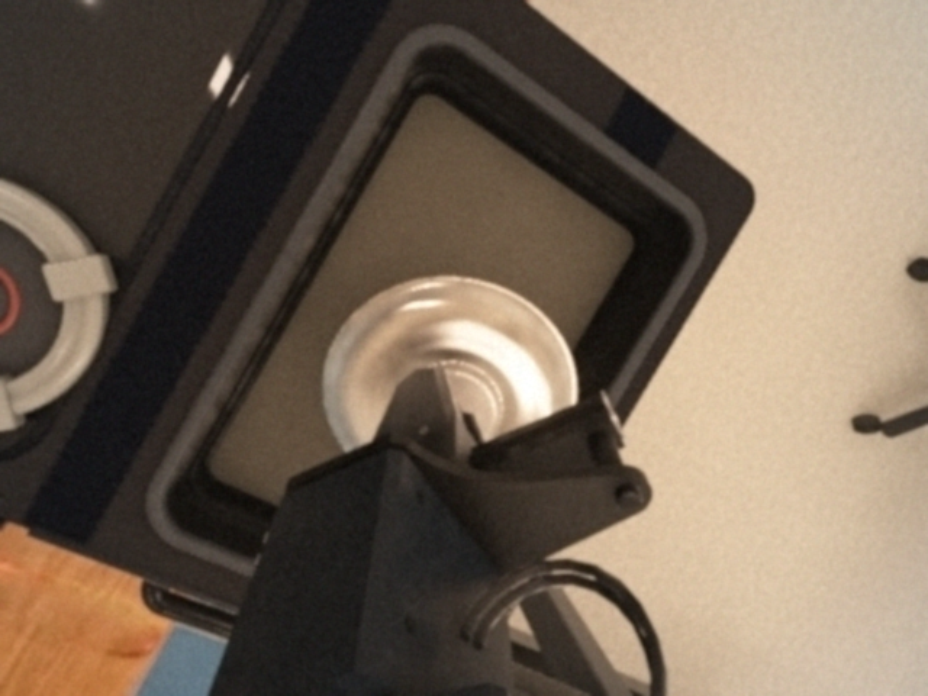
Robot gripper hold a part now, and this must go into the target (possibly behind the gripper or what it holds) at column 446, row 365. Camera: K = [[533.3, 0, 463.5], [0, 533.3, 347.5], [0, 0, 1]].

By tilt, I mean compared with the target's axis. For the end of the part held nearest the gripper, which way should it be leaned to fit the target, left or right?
right

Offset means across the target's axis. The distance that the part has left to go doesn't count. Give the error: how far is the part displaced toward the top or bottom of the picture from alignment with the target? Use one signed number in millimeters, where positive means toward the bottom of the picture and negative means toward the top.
+9.5 mm

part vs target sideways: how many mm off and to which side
1.3 mm, left

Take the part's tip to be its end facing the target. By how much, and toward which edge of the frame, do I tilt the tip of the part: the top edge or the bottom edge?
14° toward the bottom edge
